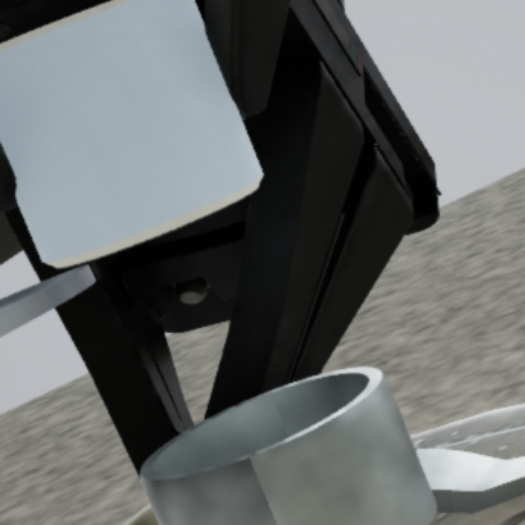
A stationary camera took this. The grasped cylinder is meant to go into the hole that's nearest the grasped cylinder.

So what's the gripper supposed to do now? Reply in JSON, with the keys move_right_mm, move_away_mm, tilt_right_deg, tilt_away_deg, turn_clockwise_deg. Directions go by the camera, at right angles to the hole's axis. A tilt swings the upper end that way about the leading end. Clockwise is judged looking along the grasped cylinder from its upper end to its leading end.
{"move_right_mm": 3.2, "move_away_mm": 1.5, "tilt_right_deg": 0, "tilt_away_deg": 0, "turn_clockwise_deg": 0}
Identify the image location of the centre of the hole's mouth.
(261, 421)
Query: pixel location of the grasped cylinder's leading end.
(157, 227)
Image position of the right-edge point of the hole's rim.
(368, 376)
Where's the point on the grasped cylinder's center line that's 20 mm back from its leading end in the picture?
(105, 99)
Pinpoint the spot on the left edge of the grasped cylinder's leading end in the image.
(47, 270)
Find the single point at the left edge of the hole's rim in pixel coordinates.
(152, 467)
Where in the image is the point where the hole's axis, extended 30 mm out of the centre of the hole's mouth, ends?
(185, 238)
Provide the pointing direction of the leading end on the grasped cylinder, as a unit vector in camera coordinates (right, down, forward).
[0.36, 0.92, 0.16]
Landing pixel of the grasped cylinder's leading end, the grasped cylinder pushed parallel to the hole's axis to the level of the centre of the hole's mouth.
(242, 431)
